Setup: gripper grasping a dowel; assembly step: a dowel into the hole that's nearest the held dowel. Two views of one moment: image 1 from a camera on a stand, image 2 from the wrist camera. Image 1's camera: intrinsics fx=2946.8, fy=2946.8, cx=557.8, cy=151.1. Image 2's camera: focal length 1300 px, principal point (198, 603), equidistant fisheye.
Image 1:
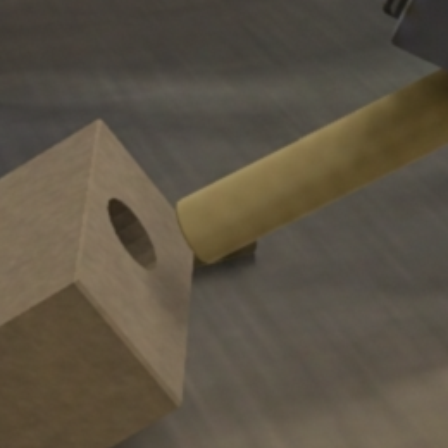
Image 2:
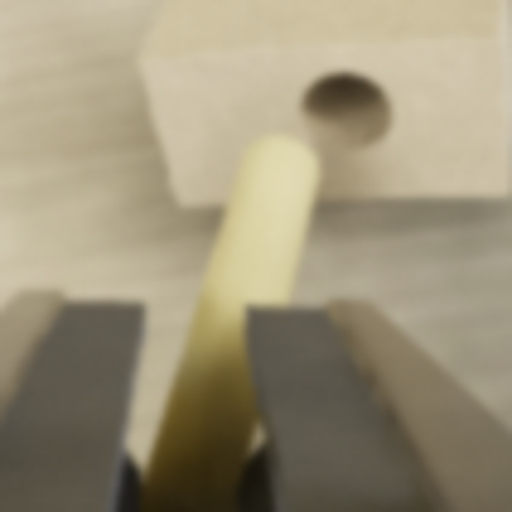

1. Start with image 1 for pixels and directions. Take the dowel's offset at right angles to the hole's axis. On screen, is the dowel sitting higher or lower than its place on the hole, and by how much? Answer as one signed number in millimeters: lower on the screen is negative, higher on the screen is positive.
-4 mm

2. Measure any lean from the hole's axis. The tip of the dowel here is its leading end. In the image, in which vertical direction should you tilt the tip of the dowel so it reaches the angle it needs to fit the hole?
Down

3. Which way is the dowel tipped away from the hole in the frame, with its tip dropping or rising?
rising

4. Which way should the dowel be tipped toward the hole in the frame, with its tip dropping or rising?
dropping

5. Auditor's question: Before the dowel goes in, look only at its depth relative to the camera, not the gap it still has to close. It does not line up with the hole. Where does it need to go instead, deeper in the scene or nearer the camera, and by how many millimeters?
Deeper in the scene, 6 mm

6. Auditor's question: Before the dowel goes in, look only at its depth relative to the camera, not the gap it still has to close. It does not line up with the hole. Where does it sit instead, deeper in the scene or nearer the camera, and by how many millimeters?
Nearer the camera, 6 mm
